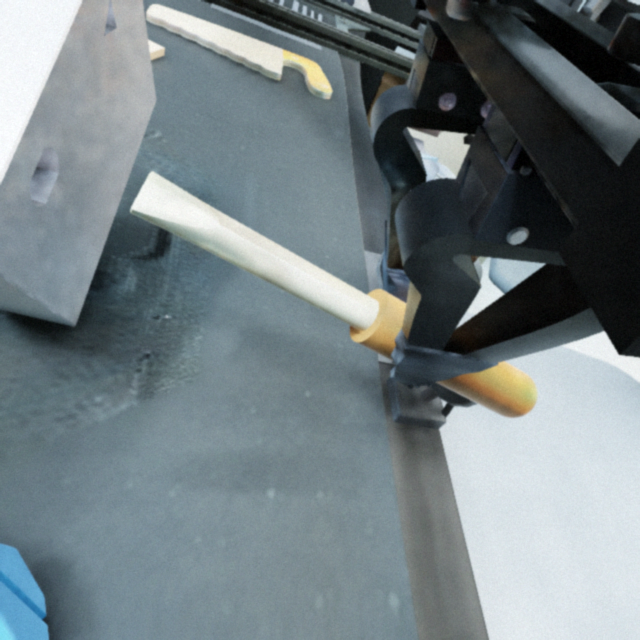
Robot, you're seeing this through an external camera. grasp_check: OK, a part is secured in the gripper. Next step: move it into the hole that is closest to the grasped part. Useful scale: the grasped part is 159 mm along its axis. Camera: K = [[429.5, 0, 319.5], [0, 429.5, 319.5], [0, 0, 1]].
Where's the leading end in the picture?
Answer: (140, 191)
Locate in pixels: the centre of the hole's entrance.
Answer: (45, 177)
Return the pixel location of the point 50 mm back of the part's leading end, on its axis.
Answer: (301, 278)
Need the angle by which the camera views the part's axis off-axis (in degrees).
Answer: 86°
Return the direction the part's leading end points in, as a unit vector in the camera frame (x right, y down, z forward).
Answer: [-0.82, -0.42, -0.40]
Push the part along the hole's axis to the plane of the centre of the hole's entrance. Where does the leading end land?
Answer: (42, 161)
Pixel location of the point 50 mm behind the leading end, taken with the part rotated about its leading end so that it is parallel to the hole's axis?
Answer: (321, 246)
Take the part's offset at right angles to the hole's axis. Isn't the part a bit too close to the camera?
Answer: Yes
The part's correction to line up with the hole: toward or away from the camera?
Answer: Away
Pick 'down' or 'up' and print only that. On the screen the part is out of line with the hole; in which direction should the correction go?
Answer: down
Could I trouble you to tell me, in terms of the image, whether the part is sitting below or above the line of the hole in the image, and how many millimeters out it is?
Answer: Above, 3.6 mm
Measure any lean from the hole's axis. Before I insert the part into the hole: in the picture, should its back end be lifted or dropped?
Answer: Lifted
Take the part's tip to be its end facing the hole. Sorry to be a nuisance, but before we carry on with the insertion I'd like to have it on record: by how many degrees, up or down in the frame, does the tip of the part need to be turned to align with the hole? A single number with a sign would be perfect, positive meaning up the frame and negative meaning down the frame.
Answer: -13°
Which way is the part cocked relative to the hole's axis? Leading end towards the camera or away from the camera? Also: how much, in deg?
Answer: Towards, 10°
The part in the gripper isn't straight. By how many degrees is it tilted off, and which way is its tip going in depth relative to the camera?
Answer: 10°, tip toward the camera
